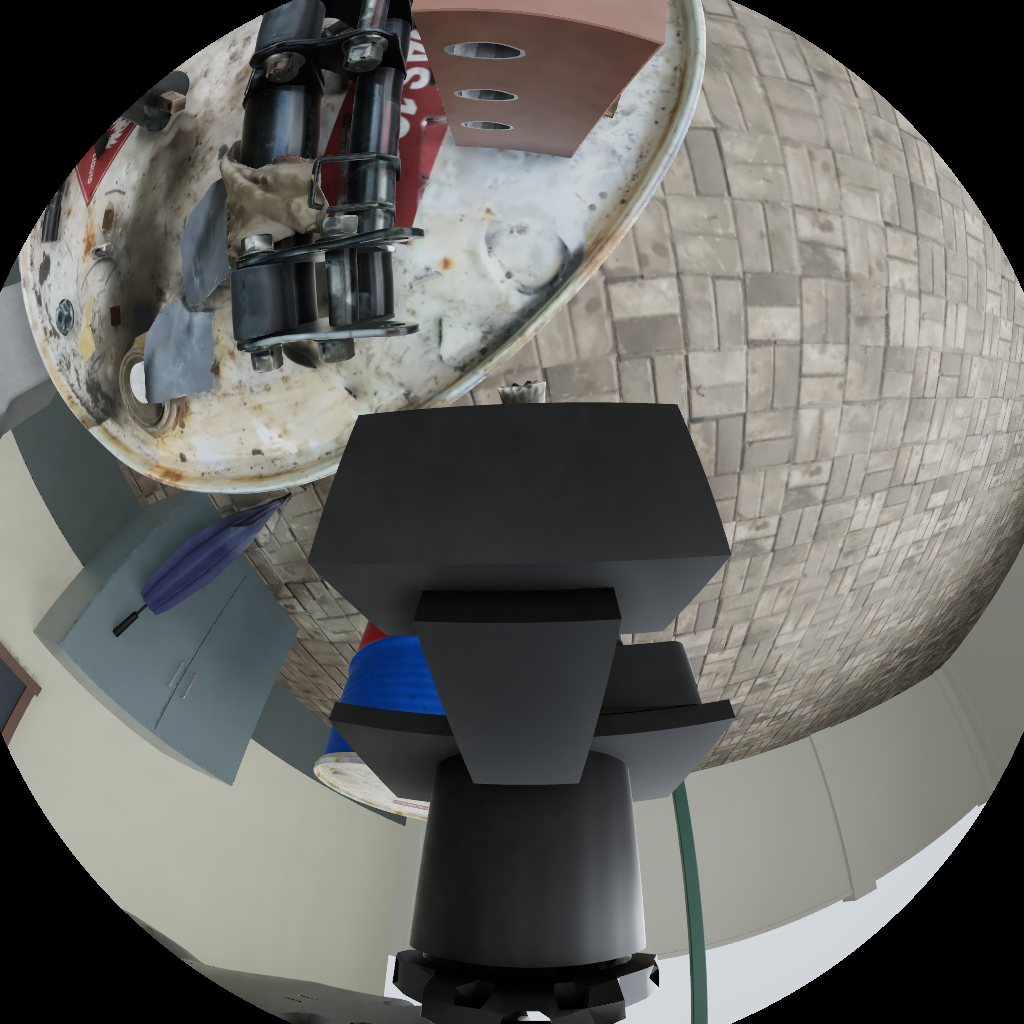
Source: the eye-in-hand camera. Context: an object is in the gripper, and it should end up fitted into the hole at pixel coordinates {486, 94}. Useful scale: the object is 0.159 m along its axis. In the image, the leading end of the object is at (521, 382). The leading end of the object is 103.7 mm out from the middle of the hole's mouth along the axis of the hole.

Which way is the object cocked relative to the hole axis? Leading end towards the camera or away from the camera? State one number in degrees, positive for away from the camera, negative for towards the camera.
-2

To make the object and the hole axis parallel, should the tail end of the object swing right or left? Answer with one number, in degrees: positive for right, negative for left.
-10

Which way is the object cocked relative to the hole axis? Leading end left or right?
left

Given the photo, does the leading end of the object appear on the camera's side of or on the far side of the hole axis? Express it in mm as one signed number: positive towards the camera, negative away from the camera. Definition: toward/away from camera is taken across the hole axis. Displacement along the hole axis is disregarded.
9.3

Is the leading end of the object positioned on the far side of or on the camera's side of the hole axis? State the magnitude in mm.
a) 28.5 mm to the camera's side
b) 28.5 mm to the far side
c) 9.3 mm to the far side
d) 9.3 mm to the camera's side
d

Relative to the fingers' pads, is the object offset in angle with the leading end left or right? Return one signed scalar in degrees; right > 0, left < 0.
0
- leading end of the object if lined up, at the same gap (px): (455, 370)
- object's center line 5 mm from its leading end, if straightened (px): (520, 396)
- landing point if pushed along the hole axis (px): (561, 91)
